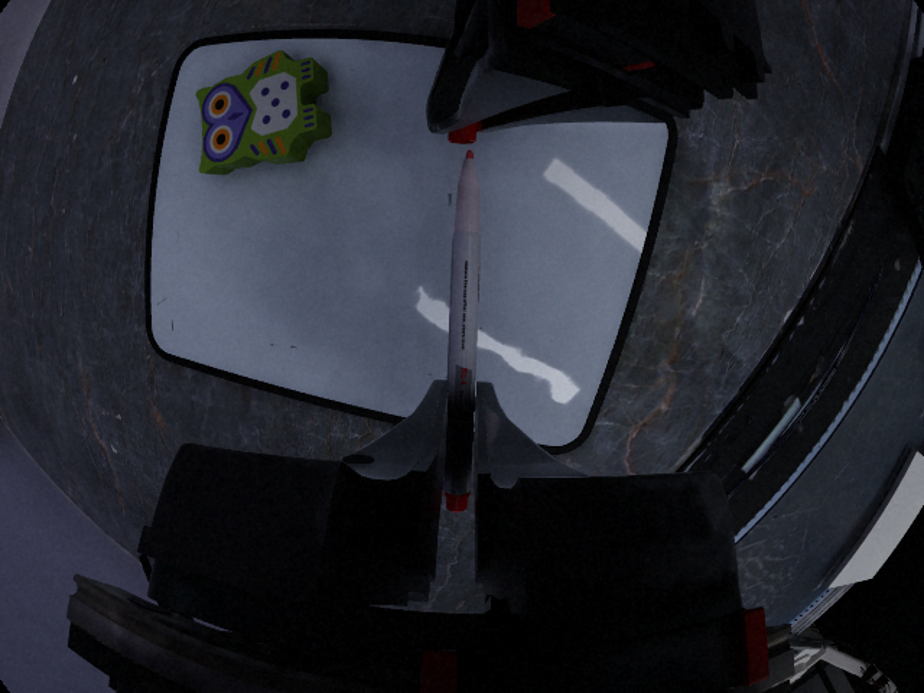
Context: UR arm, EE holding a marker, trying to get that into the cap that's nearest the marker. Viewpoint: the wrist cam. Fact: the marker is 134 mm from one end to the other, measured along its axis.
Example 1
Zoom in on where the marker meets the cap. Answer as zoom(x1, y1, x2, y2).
zoom(380, 100, 530, 250)
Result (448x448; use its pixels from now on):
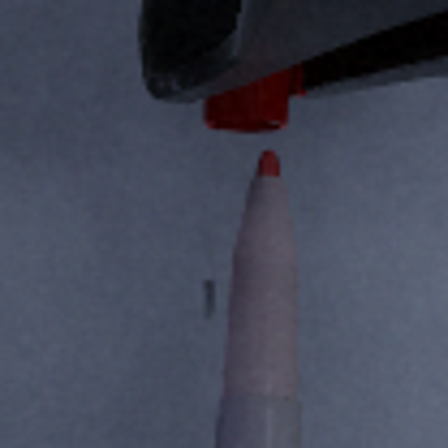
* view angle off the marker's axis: 66°
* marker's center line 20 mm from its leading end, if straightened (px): x=264, y=308
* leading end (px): x=269, y=150
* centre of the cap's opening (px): x=245, y=125
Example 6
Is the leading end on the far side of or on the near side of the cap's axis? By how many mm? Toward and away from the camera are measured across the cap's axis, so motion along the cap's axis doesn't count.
Hard to tell from this view: probably between 6.0 mm to the near side and 7.0 mm to the far side. A closer look or another angle would help.
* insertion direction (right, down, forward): [0.03, -0.94, -0.34]
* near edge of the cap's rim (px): x=245, y=119
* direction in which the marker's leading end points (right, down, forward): [0.04, -1.00, -0.08]
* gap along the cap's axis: 3.8 mm
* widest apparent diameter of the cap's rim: 70 px
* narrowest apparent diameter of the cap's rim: 12 px
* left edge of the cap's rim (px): x=210, y=125
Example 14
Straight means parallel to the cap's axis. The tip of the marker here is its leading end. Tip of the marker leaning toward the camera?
No
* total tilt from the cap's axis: 15°
